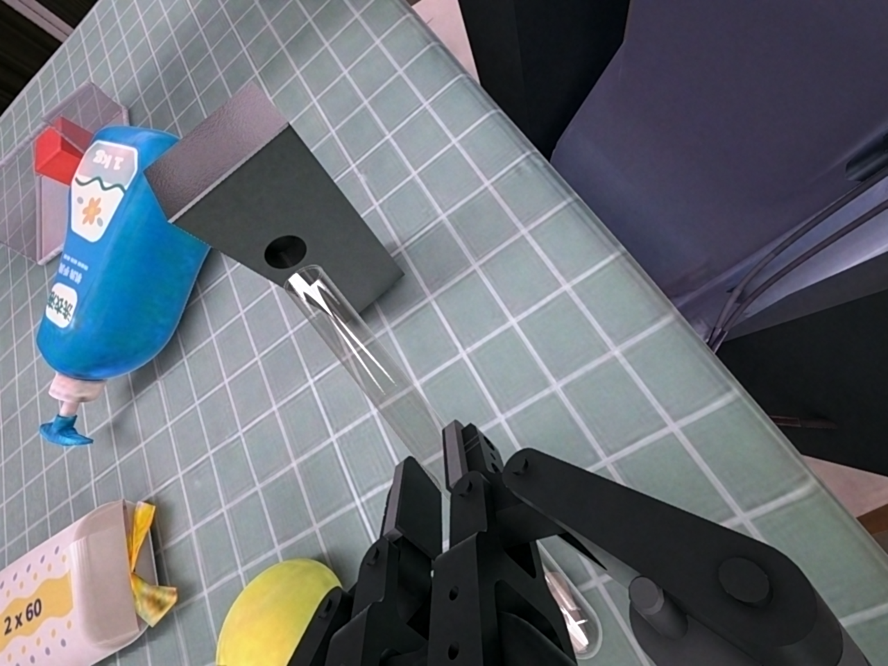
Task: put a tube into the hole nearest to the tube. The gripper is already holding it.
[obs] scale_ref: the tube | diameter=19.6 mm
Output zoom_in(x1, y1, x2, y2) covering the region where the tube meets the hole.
zoom_in(230, 180, 450, 400)
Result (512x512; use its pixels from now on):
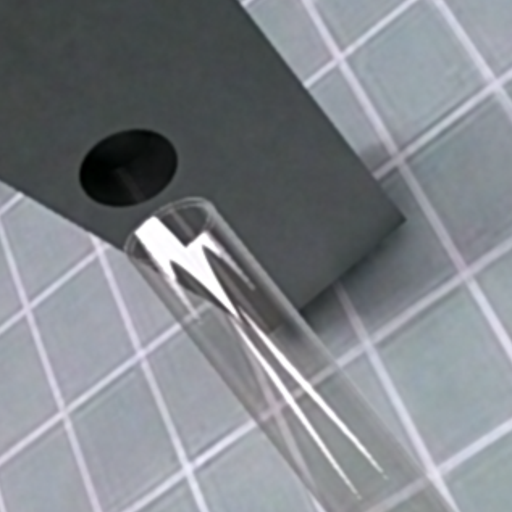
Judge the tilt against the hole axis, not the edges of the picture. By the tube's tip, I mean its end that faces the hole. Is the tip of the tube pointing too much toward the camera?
Yes
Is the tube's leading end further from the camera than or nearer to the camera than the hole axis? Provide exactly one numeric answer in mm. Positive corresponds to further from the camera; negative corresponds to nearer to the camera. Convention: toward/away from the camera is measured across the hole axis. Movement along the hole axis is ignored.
-3.5
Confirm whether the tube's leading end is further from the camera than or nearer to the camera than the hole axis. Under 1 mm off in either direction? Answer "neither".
nearer
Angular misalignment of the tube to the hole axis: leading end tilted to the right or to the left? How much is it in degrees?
left, 4 deg
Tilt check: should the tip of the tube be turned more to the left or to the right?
right
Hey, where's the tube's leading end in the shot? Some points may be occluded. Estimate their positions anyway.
[169, 230]
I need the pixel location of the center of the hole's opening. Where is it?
[130, 169]
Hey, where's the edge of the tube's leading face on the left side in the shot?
[125, 258]
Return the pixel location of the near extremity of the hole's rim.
[107, 136]
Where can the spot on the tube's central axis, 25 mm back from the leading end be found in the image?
[245, 326]
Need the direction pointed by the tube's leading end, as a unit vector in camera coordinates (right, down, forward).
[-0.63, -0.77, 0.10]
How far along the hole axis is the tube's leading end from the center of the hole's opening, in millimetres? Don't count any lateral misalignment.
22.5 mm
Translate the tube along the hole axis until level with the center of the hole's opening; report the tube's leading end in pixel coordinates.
[121, 159]
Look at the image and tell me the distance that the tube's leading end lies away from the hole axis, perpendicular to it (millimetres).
3.5 mm
